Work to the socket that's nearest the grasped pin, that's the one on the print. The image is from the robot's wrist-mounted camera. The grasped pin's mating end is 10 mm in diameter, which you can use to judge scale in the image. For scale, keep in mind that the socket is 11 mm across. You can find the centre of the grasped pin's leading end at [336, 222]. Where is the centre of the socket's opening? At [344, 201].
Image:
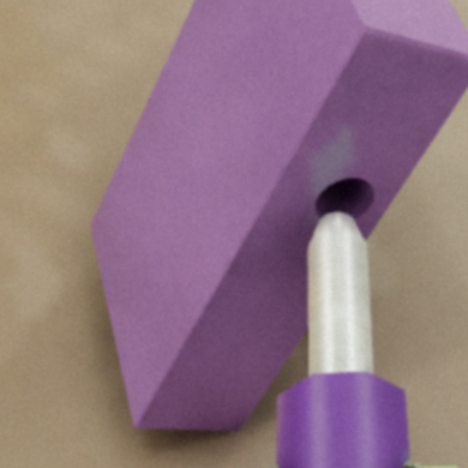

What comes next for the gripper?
Swing the grasped pin's tail end 16 degrees right, pivoting on its leading end. Shift the grasped pin 3 mm right and 2 mm to the far side. Then guide it straight in.
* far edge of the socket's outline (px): [352, 220]
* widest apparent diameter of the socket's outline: 62 px
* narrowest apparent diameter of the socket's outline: 41 px
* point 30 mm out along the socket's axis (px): [400, 330]
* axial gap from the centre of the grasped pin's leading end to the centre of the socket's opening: 6 mm
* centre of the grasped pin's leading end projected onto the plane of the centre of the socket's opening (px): [326, 198]
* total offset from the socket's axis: 4 mm
